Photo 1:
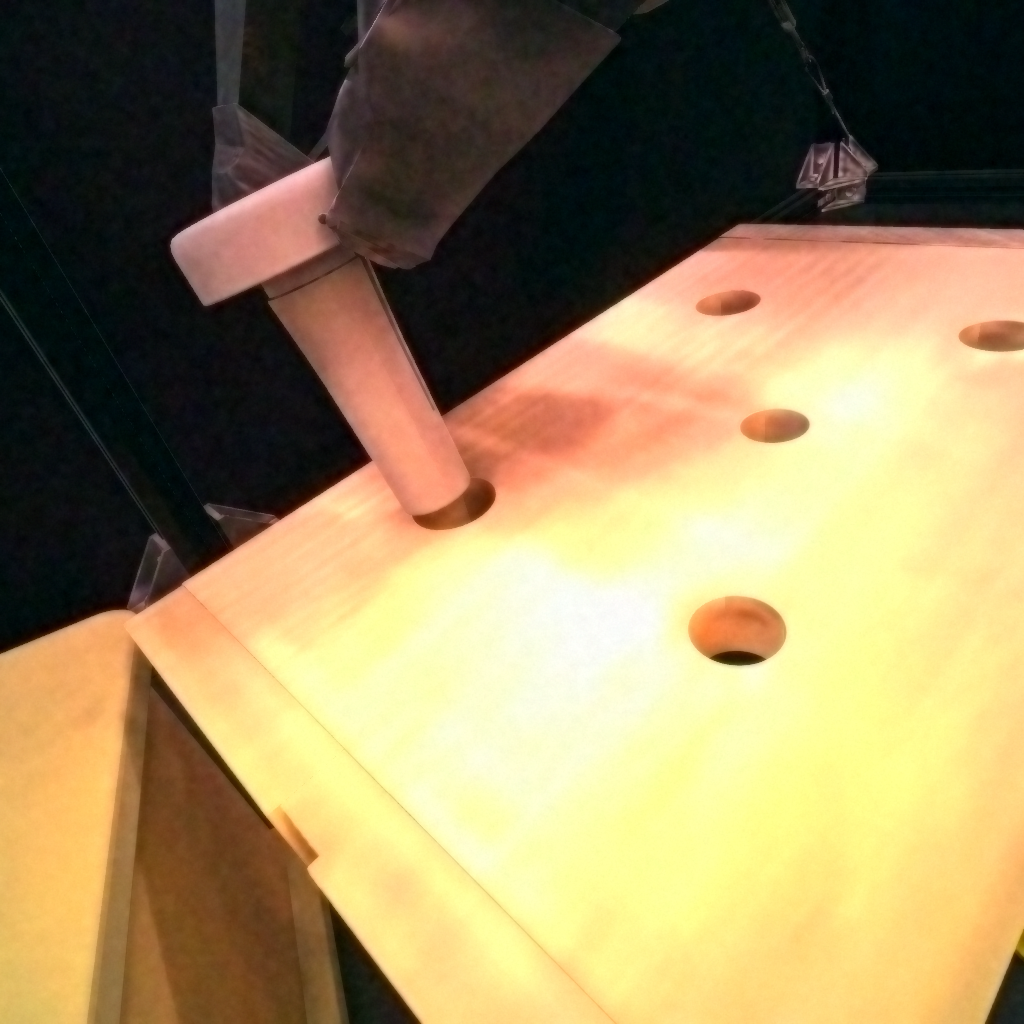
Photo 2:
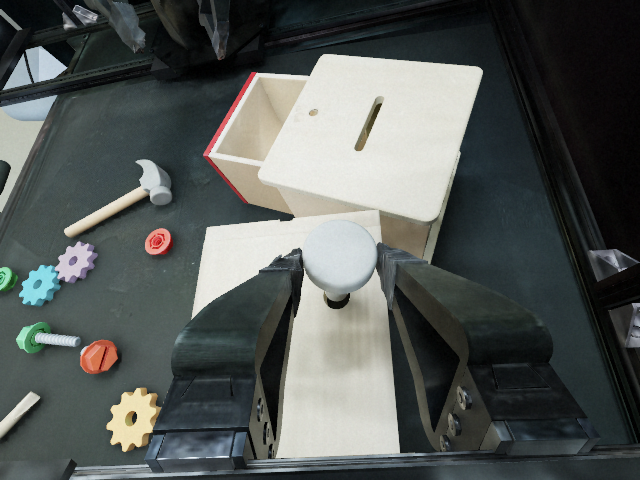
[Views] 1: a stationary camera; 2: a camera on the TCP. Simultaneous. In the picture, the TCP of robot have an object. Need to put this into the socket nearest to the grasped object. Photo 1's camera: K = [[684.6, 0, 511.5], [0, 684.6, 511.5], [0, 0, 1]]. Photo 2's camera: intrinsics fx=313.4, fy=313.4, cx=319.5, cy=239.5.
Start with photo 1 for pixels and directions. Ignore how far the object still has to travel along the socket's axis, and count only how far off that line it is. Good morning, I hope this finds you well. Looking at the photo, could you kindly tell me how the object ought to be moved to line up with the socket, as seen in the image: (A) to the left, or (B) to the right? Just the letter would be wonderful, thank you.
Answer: B
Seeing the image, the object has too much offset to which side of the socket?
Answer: The left
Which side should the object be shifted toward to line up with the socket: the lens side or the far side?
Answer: the far side
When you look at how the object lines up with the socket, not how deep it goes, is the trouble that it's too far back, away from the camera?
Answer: No
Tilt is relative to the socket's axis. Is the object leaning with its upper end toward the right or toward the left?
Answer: Its upper end is leaning toward the left.
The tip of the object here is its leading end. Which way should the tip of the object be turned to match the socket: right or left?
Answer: Left
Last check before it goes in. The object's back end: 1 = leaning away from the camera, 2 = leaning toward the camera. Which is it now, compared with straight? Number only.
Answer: 1
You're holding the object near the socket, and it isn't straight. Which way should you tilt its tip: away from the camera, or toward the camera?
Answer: away
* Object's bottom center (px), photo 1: [437, 494]
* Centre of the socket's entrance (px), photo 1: [453, 502]
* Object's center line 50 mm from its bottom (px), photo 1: [290, 229]
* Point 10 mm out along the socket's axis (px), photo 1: [438, 458]
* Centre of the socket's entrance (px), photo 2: [336, 295]
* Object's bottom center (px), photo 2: [336, 290]
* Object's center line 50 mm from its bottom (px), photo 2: [339, 255]
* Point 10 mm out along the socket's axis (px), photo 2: [333, 291]
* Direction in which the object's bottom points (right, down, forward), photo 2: [0.02, 0.46, 0.89]
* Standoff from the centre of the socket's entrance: 3.3 mm
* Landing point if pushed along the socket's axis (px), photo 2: [337, 291]
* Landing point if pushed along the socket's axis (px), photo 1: [442, 508]
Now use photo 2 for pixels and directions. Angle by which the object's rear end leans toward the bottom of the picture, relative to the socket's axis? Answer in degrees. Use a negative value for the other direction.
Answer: -4
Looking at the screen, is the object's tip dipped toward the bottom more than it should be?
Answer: Yes
